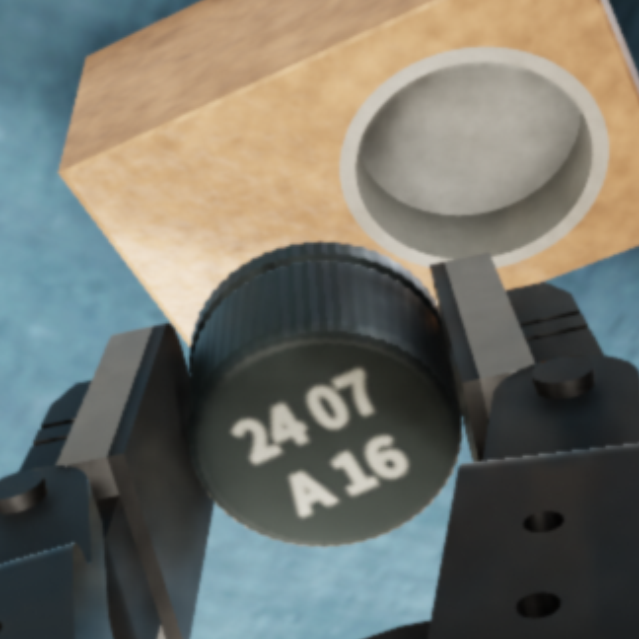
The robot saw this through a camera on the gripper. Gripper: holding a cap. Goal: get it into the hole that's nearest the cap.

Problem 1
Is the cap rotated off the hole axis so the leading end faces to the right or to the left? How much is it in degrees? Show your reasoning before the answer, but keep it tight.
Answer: Leading end at [319, 355]
10 mm back along its center line: [322, 402]
If it were straight, that would be at [319, 413]
The difference has a component of 4.3 px to the right
At about 8.73 px/mm, that's 4.3 / 8.73 = 0.5 mm
Its rear end leans asin(0.5 / 10) = 3° that way, so its leading end points to the left
=> Left, 3 degrees
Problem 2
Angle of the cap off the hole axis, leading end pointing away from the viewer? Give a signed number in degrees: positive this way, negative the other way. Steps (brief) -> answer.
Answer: If it were straight, the cap would be seen about 42° from end-on
It's seen about 32° from end-on
Its rear end leans 42 - 32 = 10° toward the viewer, so its leading end points away from the viewer
=> 10
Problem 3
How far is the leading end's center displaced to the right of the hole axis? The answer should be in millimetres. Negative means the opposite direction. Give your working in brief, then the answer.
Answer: Leading end at [319, 355], hole at [473, 166]
Gap along the axis ≈ 39.8 mm
Pushed straight in, it lands at [317, 168]
Its miss has a component of 155.0 px to the left
Scale that way ≈ 7.11 px/mm
Offset = 155.0 / 7.11 = 21.8 mm
=> -21.8
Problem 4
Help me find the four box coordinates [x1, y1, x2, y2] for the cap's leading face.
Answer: [189, 240, 448, 459]
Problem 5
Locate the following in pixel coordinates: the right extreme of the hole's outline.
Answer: [592, 155]
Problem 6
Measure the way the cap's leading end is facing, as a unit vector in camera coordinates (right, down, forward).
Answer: [0.00, -0.53, 0.85]
